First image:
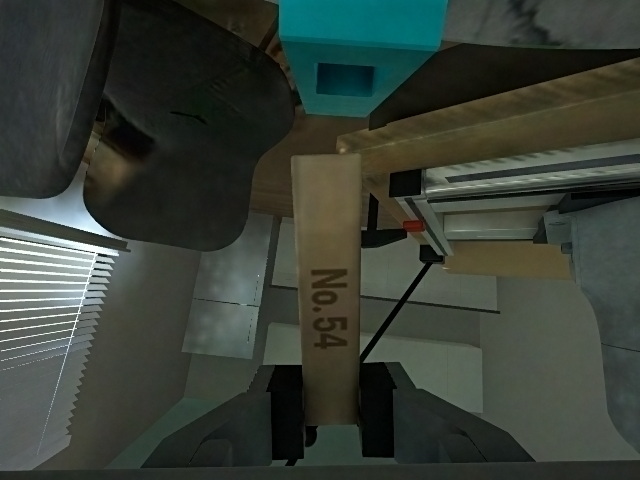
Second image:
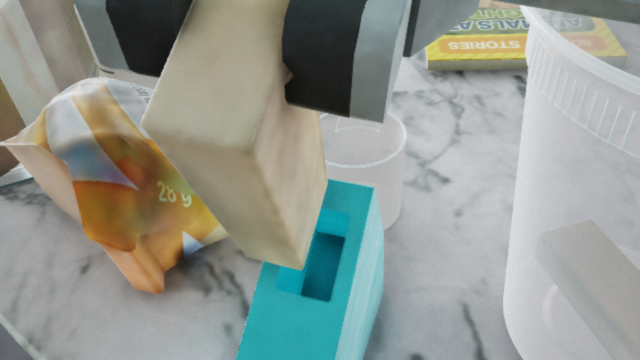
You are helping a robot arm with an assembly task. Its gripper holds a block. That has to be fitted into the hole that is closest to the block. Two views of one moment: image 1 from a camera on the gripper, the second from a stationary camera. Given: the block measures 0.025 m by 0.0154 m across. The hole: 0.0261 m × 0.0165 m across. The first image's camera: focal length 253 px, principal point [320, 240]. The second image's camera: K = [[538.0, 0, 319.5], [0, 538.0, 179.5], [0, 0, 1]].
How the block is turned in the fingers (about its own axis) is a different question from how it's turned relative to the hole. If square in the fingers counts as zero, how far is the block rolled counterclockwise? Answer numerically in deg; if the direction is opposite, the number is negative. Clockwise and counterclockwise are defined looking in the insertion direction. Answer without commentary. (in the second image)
-1
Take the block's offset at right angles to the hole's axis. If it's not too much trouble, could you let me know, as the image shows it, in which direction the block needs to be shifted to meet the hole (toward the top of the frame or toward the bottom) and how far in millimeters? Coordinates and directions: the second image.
Toward the bottom of the frame, 5.0 mm
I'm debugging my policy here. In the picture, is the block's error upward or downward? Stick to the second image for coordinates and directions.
Upward
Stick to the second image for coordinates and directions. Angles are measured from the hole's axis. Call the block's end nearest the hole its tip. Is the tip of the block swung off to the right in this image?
No.
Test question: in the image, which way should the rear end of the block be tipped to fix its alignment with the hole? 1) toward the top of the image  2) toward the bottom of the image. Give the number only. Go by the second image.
2
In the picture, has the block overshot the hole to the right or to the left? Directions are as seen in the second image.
It has overshot to the left.
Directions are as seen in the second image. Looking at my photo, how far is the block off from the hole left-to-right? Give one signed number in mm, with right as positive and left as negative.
-3.6 mm
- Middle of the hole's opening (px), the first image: [347, 83]
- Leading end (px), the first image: [324, 157]
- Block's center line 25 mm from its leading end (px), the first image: [326, 250]
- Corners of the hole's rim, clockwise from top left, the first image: [313, 62], [394, 67], [370, 97], [316, 93]
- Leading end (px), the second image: [287, 218]
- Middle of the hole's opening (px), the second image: [313, 251]
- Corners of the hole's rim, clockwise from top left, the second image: [297, 203], [351, 213], [329, 302], [274, 289]
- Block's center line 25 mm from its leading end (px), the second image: [274, 184]
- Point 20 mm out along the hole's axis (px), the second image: [299, 234]
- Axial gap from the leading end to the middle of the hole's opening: 1.80 cm
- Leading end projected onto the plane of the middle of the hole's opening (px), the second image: [301, 234]
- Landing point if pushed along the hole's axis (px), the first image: [329, 77]
